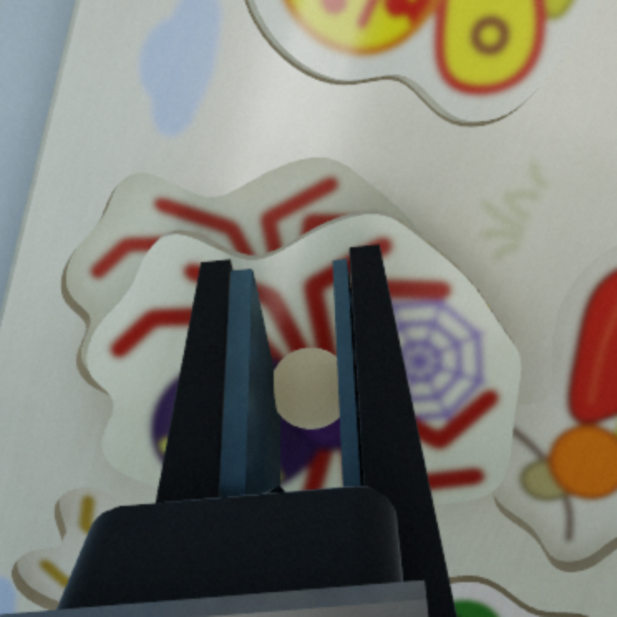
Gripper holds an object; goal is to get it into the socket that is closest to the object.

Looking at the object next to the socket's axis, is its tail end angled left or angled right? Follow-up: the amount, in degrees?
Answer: 0 deg
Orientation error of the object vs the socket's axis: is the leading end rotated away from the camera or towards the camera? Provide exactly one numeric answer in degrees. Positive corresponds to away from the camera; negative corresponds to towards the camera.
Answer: +6
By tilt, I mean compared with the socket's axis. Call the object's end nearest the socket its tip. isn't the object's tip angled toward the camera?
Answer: no
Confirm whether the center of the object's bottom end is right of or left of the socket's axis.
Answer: Right
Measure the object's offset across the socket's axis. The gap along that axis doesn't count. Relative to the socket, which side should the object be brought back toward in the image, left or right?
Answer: Left
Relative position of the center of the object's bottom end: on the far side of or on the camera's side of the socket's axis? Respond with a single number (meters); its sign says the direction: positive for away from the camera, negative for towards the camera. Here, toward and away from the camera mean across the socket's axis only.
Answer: +0.0021
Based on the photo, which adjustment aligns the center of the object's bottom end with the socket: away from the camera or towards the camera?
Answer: Towards
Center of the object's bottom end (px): (303,392)
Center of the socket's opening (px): (257,322)
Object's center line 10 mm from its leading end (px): (299,415)
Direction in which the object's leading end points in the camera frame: [0.04, -0.26, 0.97]
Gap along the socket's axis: 0.0180 m
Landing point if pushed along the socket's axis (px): (311,346)
